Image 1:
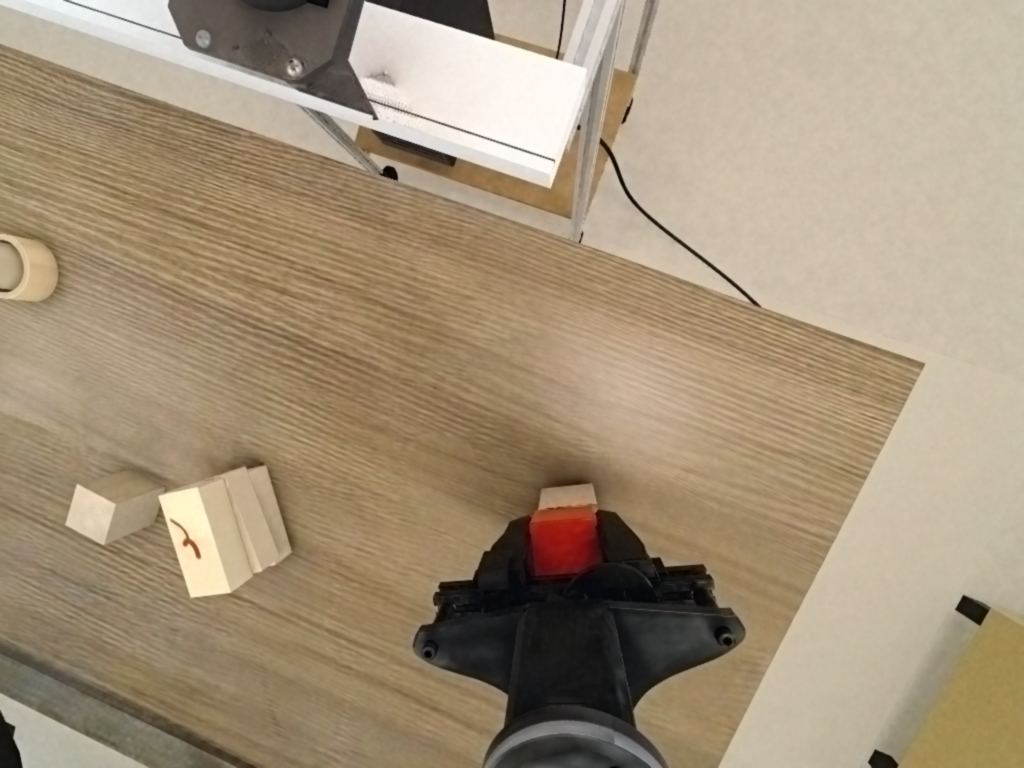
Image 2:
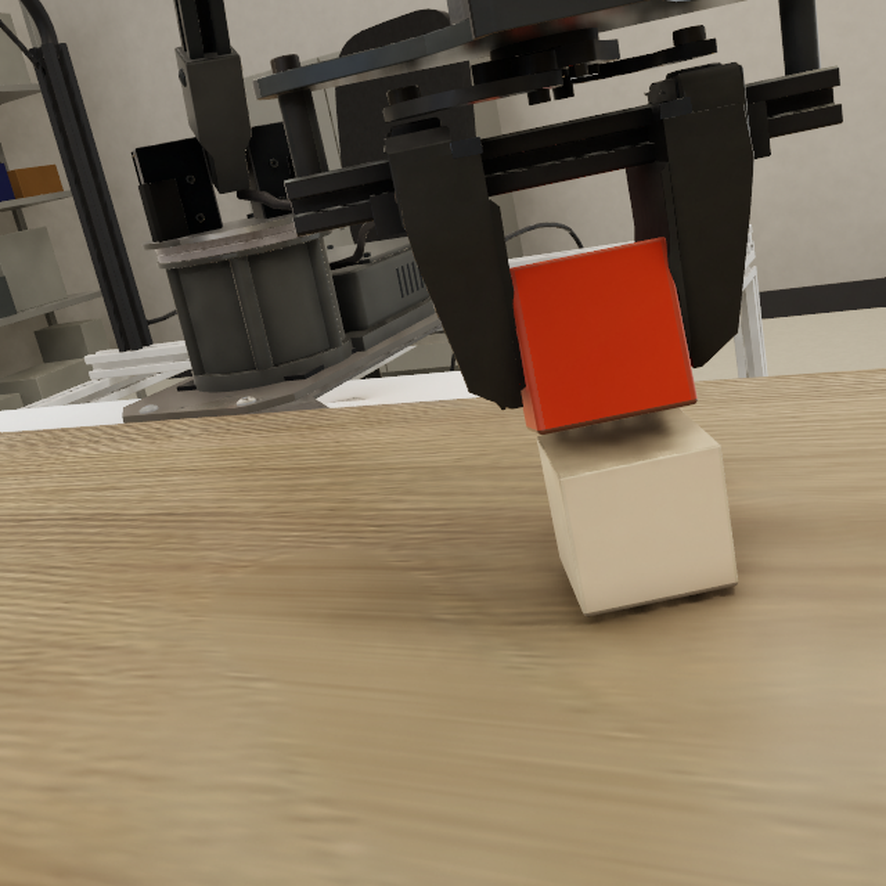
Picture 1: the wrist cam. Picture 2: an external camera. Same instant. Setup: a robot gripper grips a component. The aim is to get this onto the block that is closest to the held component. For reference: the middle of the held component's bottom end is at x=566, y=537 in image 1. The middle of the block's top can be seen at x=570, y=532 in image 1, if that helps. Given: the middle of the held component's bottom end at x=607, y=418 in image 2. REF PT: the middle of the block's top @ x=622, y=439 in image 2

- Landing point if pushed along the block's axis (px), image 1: x=566, y=532
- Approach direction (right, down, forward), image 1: [0.12, -0.09, 0.99]

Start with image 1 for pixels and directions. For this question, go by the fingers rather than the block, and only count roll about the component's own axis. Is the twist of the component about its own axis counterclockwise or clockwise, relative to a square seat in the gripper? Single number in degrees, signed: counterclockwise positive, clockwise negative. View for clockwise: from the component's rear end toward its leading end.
-0.4
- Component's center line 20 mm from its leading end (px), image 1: x=566, y=547
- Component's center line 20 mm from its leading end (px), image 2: x=587, y=316
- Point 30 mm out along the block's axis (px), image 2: x=598, y=288
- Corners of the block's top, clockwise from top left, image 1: x=537, y=508, x=597, y=503, x=604, y=556, x=545, y=561

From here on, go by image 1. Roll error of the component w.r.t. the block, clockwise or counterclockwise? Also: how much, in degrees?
0.7° clockwise
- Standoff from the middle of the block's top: 5 mm
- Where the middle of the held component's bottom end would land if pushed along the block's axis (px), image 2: x=610, y=441

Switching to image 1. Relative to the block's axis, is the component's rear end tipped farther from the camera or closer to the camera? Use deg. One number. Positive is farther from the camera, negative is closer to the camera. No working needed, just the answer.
-13.9

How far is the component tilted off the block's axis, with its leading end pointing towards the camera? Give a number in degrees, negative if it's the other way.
-13.9

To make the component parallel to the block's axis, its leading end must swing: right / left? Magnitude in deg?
0.9° left
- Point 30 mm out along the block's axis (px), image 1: x=573, y=565
